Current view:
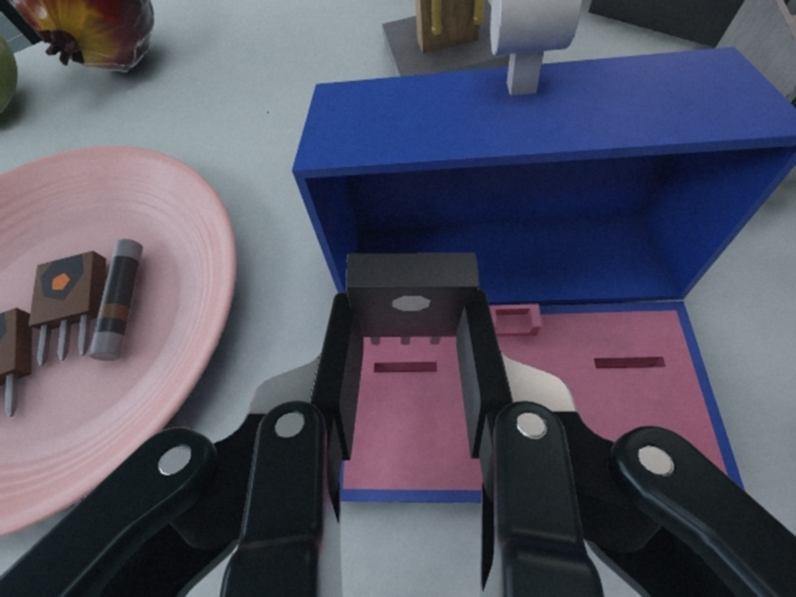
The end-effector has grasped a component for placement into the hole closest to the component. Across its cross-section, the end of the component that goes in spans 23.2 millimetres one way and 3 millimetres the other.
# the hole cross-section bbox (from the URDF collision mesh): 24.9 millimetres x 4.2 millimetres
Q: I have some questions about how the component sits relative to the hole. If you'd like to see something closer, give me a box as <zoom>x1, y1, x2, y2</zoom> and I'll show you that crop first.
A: <zoom>320, 250, 470, 400</zoom>
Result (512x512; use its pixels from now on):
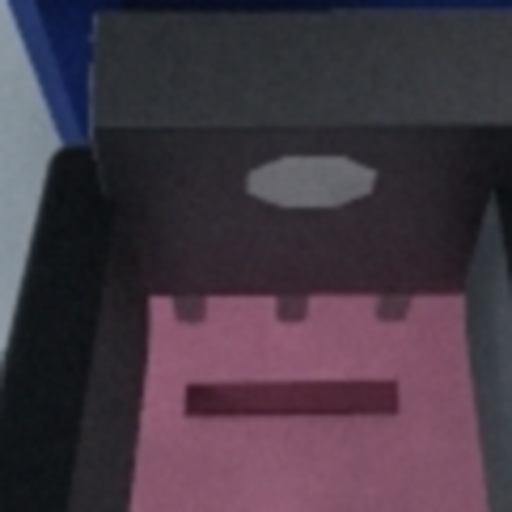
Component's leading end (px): (289, 318)
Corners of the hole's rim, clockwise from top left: (184, 382), (397, 378), (398, 414), (183, 417)
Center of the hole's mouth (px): (290, 398)
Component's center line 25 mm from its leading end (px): (298, 228)
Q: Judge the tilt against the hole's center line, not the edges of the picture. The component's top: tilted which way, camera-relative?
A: Toward the camera.
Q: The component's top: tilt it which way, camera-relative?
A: Away from the camera.
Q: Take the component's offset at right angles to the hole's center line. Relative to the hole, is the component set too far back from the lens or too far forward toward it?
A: Too far back from the lens, 2.1 mm.
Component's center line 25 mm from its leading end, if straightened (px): (264, 225)
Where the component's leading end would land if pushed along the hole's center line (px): (304, 375)
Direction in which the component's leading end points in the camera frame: [-0.02, 0.41, 0.91]
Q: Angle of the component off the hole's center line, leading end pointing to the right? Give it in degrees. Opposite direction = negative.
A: -6
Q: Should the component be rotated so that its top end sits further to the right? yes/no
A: no
